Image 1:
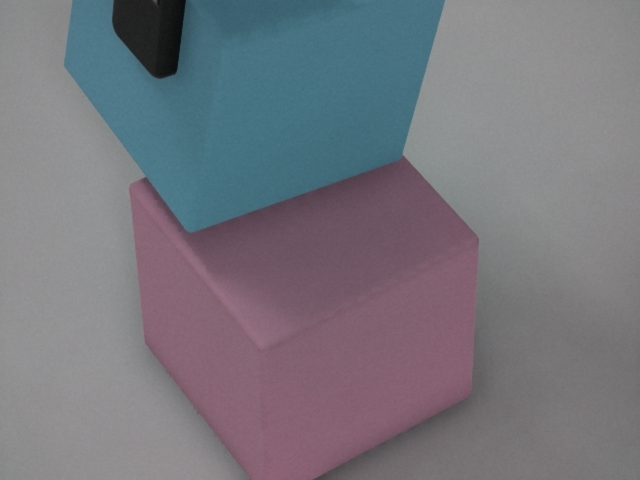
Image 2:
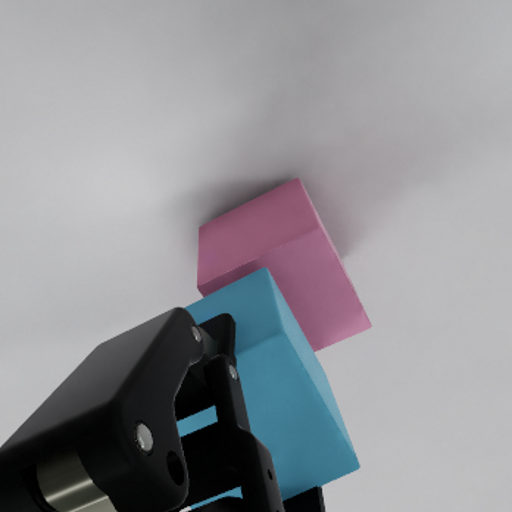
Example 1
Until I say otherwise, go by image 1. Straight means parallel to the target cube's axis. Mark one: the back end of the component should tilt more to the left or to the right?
left
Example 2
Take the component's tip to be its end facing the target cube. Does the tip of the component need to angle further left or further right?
Further right
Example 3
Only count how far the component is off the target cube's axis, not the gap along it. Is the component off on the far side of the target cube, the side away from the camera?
Yes
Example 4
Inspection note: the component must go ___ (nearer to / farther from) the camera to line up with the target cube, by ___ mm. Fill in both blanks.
Nearer to, 22.5 mm
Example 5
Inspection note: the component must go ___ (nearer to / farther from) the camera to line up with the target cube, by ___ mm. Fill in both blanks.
Nearer to, 22.5 mm
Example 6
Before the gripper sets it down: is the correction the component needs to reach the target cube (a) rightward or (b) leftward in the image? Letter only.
a
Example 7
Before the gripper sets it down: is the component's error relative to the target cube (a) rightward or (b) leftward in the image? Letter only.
b
